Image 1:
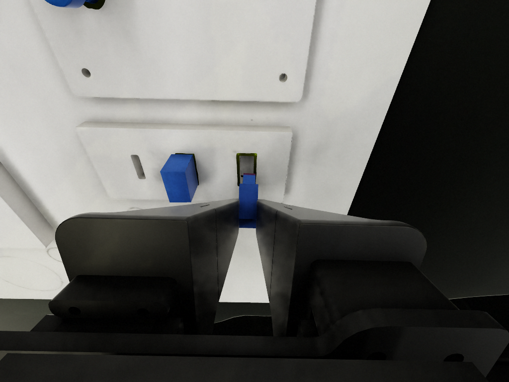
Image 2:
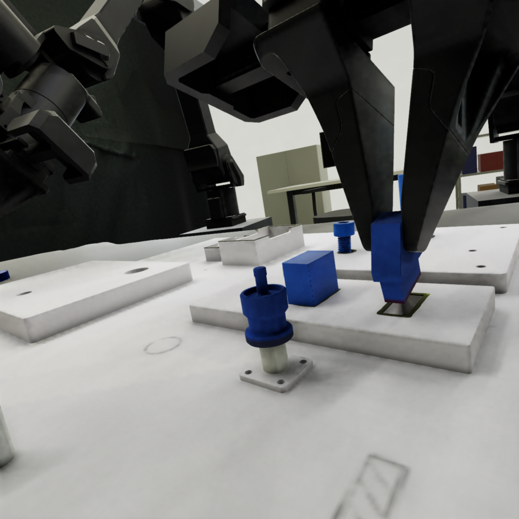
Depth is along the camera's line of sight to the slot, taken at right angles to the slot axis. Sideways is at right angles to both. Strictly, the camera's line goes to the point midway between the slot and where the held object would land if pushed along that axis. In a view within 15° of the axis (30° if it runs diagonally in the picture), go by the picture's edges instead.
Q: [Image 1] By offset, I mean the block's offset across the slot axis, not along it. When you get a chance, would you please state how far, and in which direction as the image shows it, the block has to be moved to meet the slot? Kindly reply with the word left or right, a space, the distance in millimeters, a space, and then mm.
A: left 1.9 mm
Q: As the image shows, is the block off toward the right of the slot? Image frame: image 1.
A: Yes
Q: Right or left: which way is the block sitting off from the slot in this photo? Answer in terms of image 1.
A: right
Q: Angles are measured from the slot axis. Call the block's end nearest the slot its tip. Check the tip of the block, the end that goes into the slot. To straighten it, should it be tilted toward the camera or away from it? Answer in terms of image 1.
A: Away from it
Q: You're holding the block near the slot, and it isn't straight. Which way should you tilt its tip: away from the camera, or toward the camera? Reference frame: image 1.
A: away
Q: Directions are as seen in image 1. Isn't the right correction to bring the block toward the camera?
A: Yes
